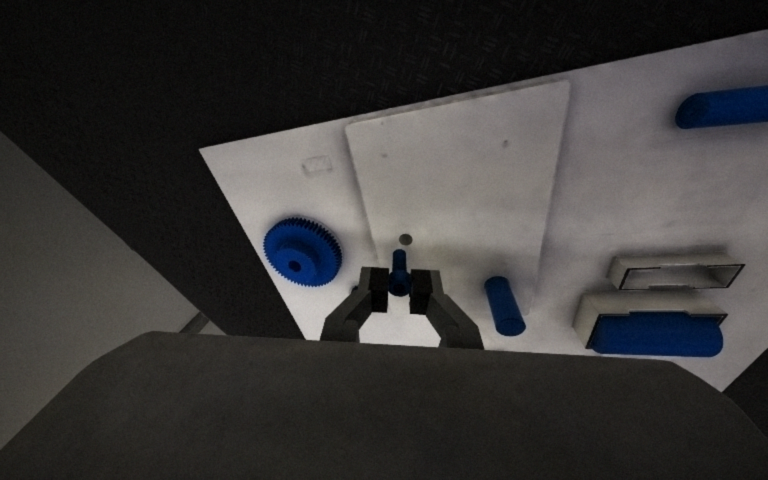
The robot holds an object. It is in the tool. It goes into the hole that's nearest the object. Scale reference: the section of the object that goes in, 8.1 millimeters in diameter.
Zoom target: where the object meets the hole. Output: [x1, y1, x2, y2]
[360, 200, 460, 300]
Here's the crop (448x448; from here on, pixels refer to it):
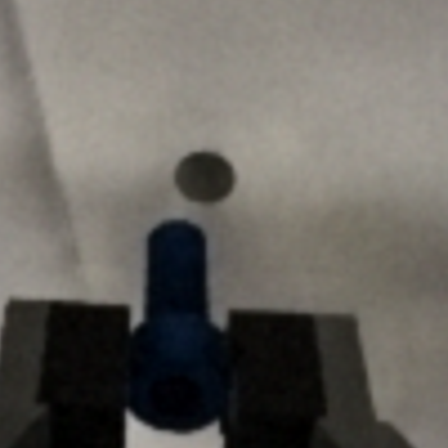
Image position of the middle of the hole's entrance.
(204, 178)
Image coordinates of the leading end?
(176, 242)
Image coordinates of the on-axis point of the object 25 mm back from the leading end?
(177, 378)
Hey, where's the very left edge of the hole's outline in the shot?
(174, 173)
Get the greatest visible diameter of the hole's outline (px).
60 px
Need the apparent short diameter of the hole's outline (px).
50 px
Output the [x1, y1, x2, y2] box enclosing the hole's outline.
[174, 152, 234, 203]
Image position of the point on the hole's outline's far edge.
(200, 203)
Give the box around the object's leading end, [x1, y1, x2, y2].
[146, 219, 205, 264]
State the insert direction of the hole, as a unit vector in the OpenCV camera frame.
[0.16, -0.54, 0.83]
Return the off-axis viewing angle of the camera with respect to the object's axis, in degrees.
40°
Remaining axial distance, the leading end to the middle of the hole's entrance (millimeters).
16.4 mm
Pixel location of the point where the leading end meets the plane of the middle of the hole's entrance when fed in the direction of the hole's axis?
(188, 178)
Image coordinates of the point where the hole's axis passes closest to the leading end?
(194, 242)
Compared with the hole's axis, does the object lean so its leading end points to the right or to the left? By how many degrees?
left, 7°
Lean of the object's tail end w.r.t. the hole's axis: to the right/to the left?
right
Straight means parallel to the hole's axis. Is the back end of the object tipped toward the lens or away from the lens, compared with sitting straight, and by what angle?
Away from the lens, 3°
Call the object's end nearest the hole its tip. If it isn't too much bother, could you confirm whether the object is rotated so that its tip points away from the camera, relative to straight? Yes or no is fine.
No
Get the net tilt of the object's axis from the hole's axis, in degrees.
8°
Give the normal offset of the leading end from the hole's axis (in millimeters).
2.4 mm
